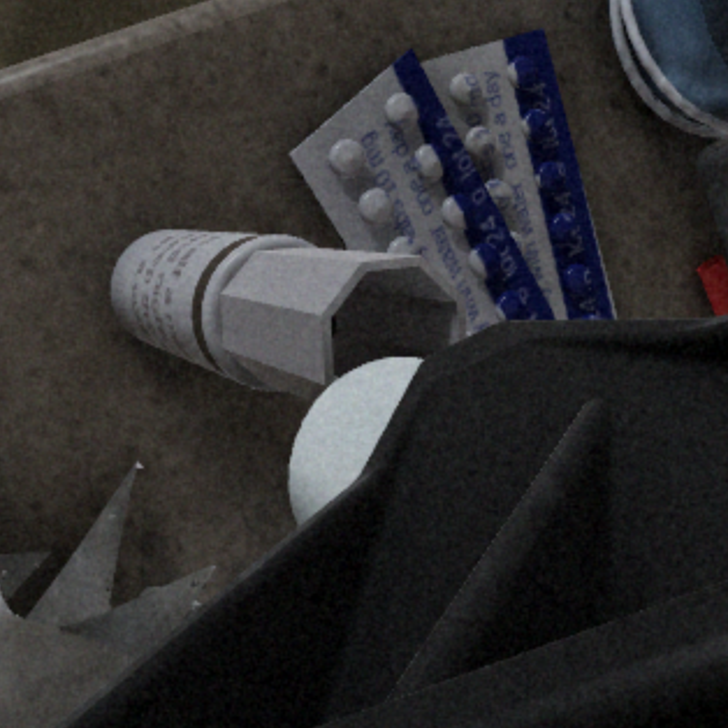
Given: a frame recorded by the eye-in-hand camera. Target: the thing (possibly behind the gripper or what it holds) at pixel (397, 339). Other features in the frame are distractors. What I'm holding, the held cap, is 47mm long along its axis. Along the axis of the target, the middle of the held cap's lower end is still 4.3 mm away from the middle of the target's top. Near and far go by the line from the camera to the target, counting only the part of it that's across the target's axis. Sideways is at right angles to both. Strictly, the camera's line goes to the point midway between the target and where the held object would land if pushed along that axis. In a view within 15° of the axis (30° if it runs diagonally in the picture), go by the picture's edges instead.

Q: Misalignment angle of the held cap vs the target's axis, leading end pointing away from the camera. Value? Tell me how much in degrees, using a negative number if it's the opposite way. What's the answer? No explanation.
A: 1
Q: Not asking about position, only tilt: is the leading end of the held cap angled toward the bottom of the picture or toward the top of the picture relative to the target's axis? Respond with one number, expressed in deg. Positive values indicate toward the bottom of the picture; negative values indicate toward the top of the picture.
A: -1
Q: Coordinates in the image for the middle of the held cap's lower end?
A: [387, 465]
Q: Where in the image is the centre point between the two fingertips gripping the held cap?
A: [536, 440]
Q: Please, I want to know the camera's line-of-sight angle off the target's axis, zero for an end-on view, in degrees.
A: 29
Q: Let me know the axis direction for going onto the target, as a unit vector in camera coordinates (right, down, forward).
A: [-0.45, 0.04, 0.89]
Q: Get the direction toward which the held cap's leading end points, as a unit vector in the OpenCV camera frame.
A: [-0.43, 0.03, 0.90]
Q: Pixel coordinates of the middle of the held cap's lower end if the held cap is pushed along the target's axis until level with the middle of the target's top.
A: [372, 458]
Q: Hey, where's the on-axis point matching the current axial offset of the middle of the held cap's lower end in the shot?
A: [412, 343]
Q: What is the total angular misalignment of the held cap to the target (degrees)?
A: 2
